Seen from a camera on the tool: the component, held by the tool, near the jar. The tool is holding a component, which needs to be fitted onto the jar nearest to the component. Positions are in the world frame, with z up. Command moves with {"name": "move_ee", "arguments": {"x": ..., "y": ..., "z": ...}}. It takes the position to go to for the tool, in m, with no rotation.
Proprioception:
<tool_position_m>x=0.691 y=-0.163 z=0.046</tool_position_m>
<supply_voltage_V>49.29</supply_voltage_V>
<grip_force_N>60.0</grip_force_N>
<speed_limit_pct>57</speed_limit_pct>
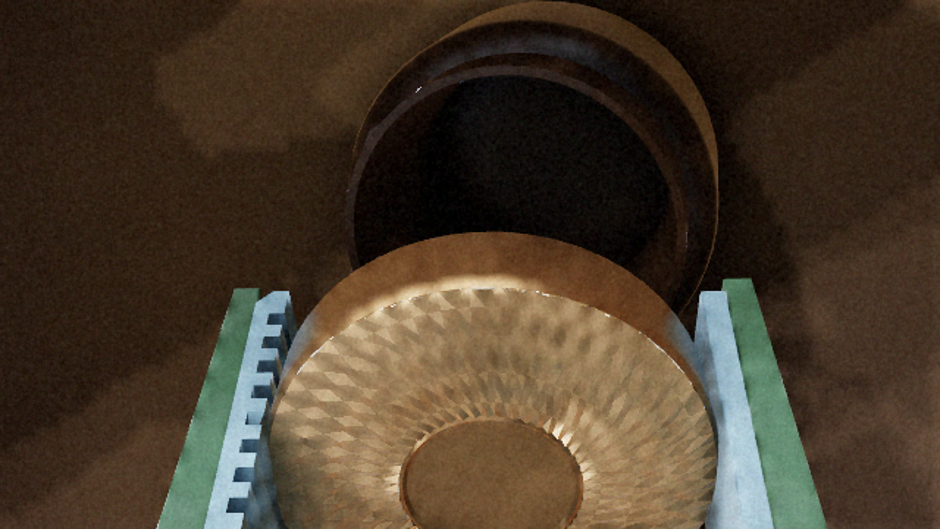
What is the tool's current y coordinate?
-0.163
